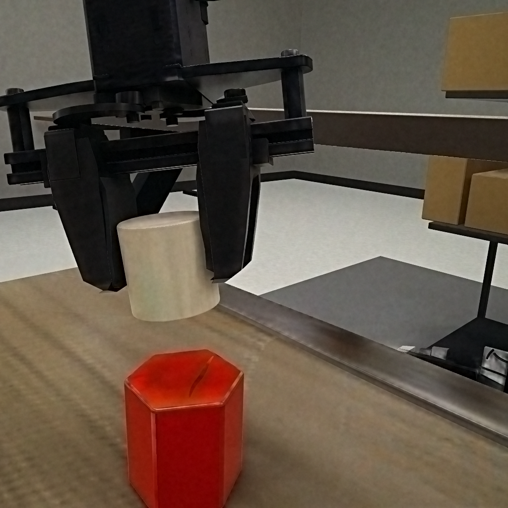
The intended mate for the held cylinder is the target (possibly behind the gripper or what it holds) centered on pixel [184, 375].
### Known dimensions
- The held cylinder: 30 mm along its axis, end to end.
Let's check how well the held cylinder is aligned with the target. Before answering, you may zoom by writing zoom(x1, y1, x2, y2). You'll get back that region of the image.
zoom(30, 180, 290, 440)
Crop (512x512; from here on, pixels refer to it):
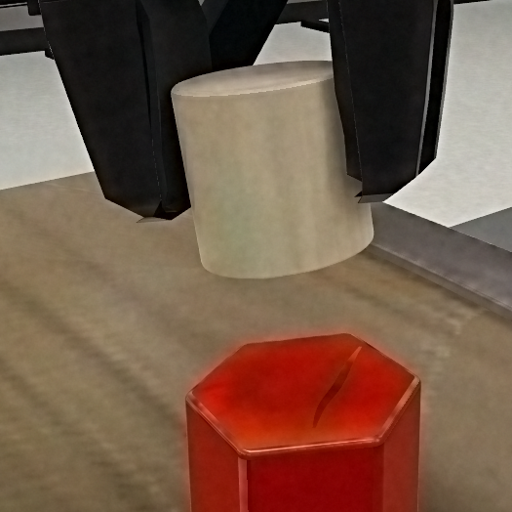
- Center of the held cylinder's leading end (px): (288, 247)
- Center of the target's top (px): (304, 384)
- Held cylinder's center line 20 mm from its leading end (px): (270, 133)
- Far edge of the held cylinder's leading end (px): (289, 222)
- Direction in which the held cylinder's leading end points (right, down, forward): [0.11, 0.97, 0.23]
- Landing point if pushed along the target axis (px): (291, 378)
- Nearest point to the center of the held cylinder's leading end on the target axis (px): (302, 252)
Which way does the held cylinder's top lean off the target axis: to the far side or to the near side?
Far side
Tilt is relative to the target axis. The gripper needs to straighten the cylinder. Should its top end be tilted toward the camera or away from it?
toward
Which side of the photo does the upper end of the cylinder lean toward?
The left.
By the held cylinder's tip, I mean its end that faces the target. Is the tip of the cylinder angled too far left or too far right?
Too far right
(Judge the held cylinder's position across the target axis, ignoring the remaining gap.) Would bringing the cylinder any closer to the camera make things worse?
No
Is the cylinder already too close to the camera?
No
